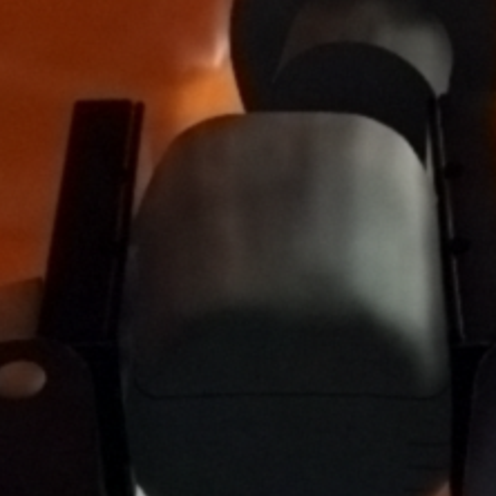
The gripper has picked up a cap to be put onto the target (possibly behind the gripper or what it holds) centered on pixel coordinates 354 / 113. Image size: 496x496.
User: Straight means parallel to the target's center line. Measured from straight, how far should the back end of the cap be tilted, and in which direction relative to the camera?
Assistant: 12°, toward the camera
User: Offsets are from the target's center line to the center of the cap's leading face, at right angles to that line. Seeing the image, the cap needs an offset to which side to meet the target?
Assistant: The right
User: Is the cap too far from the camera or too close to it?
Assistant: Too far from the camera, by 5.7 mm.
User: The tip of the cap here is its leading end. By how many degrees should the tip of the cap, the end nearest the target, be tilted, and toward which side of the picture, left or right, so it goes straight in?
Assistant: 12° to the right
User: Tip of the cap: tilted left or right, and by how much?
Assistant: Left by 12°
